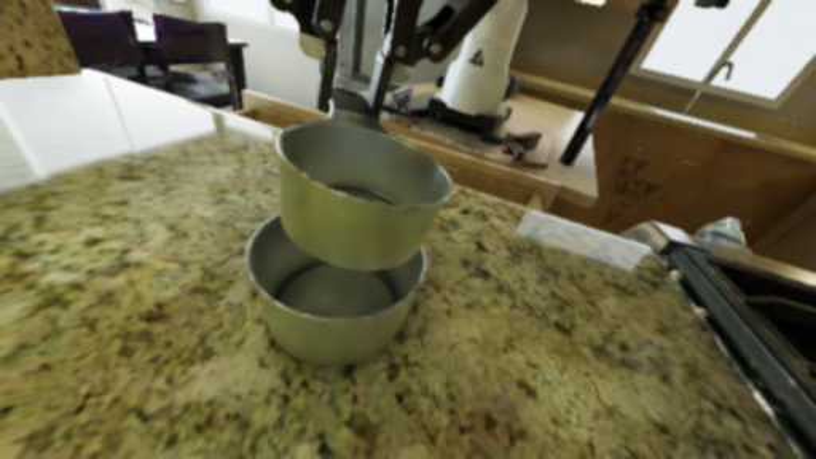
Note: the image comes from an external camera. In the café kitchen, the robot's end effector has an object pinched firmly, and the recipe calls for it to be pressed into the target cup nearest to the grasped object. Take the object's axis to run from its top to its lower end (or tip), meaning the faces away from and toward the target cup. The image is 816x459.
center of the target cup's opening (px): [343, 246]
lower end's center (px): [355, 222]
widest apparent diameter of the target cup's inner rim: 174 px
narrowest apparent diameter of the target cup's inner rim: 114 px
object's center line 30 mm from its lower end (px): [369, 166]
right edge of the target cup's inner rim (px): [423, 253]
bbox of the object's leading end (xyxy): [281, 186, 420, 272]
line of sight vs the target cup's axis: 49 degrees
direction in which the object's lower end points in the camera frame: [-0.30, 0.78, 0.55]
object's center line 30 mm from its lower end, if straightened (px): [362, 165]
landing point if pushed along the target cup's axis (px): [353, 246]
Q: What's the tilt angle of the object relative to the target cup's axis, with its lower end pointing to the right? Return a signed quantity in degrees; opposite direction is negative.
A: -6
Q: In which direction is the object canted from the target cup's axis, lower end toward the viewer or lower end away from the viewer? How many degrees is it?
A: toward, 1 degree
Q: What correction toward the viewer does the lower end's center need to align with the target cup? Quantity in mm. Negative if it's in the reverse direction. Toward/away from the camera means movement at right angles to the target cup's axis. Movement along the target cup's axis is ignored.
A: 1.3
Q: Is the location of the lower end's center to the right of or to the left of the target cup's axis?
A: right
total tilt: 6 degrees
